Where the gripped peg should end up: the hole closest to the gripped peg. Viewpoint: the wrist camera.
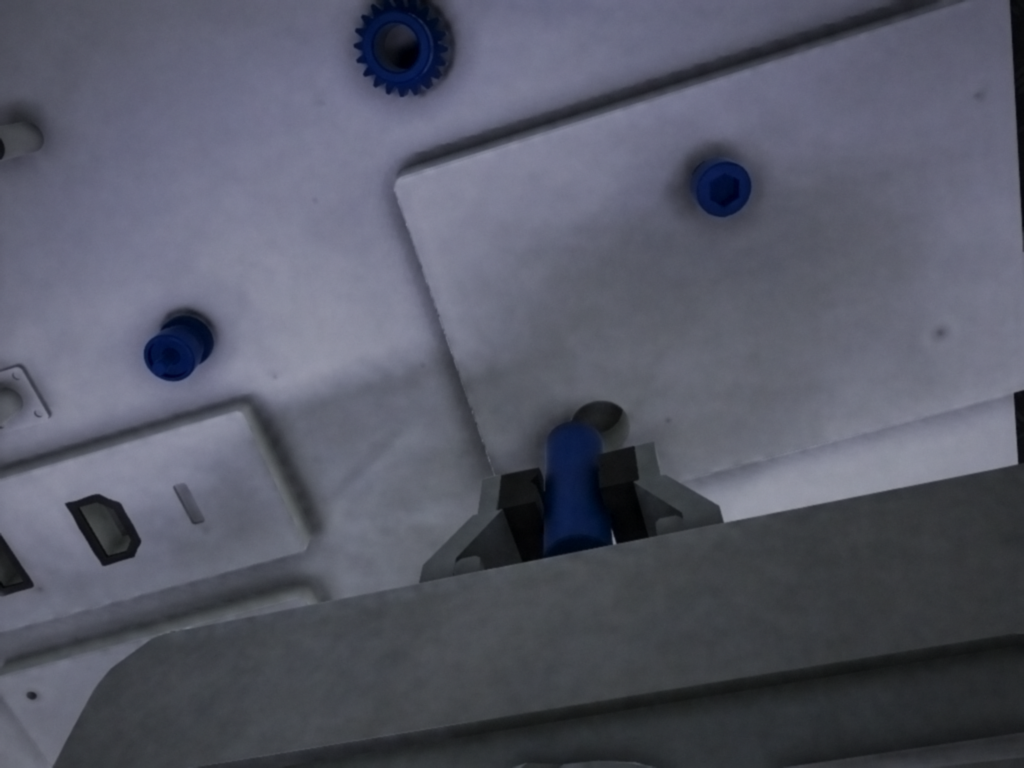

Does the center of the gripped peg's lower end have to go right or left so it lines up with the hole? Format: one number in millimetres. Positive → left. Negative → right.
-8
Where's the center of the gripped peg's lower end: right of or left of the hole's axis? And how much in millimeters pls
left, 8 mm
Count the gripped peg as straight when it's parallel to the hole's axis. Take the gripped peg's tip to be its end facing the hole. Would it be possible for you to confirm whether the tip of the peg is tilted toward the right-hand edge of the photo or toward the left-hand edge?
It is tilted toward the right-hand edge.
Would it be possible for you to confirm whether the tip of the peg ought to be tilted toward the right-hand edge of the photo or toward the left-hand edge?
It ought to be tilted toward the left-hand edge.
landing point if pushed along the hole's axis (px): (572, 437)
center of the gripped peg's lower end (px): (574, 445)
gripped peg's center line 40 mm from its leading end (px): (577, 538)
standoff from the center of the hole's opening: 5 mm
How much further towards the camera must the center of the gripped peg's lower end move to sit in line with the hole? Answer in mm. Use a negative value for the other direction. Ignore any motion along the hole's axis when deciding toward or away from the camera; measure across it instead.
1
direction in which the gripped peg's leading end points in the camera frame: [0.05, -0.48, 0.87]
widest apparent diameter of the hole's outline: 60 px
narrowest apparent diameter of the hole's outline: 53 px
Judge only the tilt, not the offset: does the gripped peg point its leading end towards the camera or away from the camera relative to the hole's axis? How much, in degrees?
towards, 5°
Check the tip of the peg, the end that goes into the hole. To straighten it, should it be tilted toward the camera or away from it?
Away from it
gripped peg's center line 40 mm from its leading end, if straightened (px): (589, 524)
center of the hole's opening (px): (599, 428)
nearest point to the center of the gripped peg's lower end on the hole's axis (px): (601, 436)
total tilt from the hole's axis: 7°
